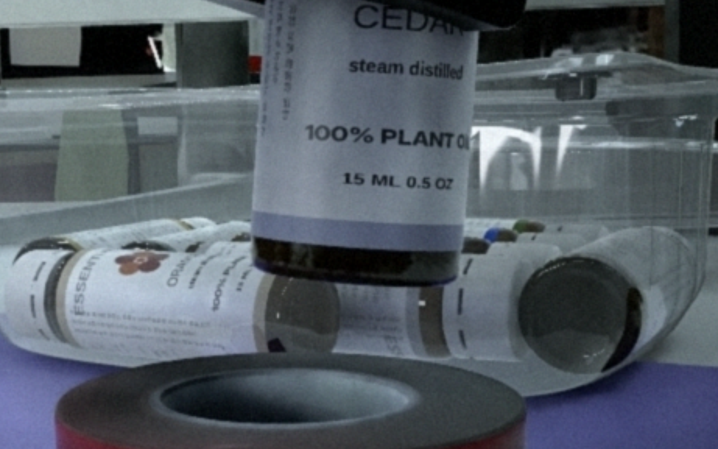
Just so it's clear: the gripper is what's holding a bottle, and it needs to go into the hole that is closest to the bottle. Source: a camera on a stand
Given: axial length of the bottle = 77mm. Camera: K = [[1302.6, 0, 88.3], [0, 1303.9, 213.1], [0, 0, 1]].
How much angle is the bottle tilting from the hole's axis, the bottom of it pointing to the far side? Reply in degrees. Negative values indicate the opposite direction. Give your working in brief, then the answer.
If it were straight, the bottle would be seen about 82° from end-on
It's seen about 85° from end-on
Its tail end leans 85 - 82 = 3° to the far side, so its bottom points to the near side
=> -3
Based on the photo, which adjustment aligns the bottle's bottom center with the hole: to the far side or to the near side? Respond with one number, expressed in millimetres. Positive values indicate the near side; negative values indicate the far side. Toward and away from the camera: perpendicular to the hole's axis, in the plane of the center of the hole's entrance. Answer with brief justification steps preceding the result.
Bottom at (352, 276), hole at (282, 396)
Gap along the axis ≈ 12.6 mm
Pushed straight in, it lands at (354, 386)
Its miss has a component of 9.9 px to the far side
Scale that way ≈ 1.95 px/mm
Offset = 9.9 / 1.95 = 5.1 mm
=> 5.1
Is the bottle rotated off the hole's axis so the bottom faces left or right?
left
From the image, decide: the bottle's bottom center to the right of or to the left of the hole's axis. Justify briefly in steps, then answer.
Bottom at (352, 276), hole at (282, 396)
Gap along the axis ≈ 12.6 mm
Pushed straight in, it lands at (354, 386)
Its miss has a component of 71.9 px right
Scale that way ≈ 9.01 px/mm
Offset = 71.9 / 9.01 = 8.0 mm
=> right
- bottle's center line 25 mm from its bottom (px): (367, 54)
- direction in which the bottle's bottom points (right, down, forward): [-0.06, 1.00, 0.05]
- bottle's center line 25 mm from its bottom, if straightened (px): (347, 54)
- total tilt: 6 degrees
